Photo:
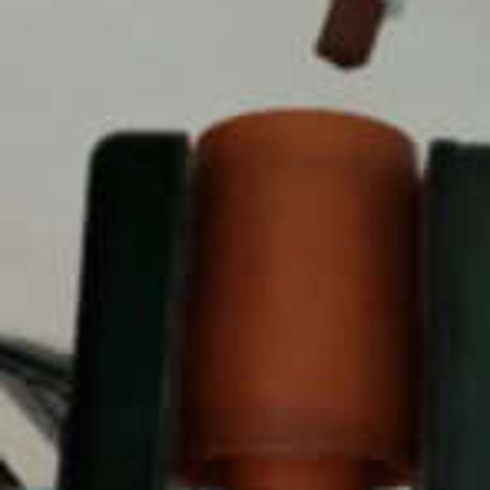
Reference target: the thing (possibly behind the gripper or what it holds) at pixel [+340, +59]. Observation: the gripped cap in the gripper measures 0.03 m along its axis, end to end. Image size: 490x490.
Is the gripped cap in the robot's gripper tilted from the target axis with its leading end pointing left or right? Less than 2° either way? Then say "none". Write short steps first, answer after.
Leading end at (306, 150)
20 mm back along its center line: (300, 398)
If it were straight, that would be at (225, 385)
The difference has a component of 75.3 px right
At about 13.31 px/mm, that's 75.3 / 13.31 = 5.7 mm
Its tail end leans asin(5.7 / 20) = 17° that way, so its leading end points left
Answer: Left
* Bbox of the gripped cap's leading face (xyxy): [192, 106, 419, 189]
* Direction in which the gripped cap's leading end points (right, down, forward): [0.00, -0.92, 0.39]
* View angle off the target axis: 65°
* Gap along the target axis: 8.5 mm
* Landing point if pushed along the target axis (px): (337, 60)
